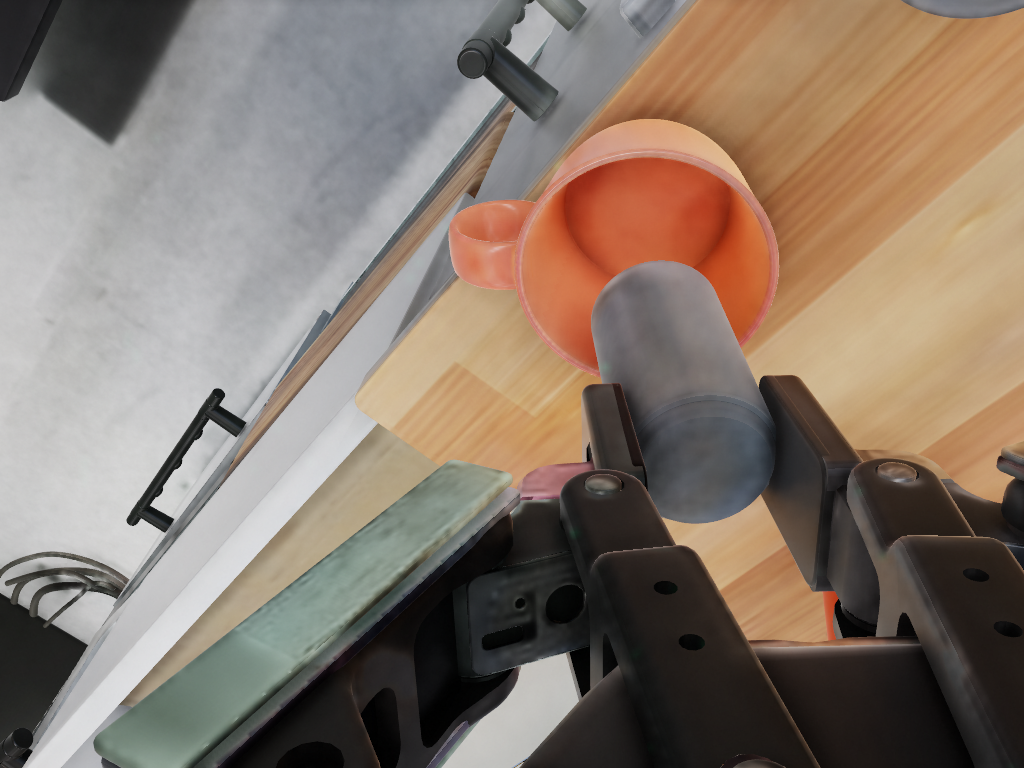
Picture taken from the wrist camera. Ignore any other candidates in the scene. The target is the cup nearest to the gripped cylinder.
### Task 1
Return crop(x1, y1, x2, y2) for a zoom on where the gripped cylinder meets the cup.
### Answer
crop(360, 0, 910, 550)
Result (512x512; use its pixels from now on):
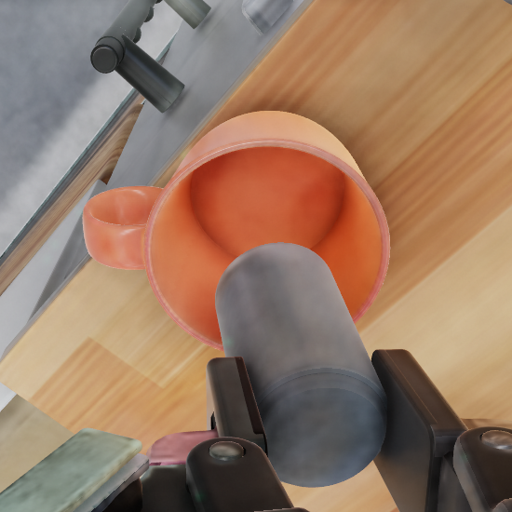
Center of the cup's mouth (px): (264, 257)
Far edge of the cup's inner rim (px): (261, 353)
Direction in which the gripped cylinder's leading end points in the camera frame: [-0.02, -0.53, 0.84]
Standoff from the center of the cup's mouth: 7.4 mm
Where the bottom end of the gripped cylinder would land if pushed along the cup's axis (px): (274, 280)
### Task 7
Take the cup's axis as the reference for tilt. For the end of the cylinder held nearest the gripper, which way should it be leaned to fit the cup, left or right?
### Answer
left
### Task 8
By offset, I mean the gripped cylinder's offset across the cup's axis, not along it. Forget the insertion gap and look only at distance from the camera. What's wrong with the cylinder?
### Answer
Too far from the camera.
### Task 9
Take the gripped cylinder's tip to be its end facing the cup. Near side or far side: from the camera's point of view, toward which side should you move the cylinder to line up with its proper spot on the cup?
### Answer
Near side
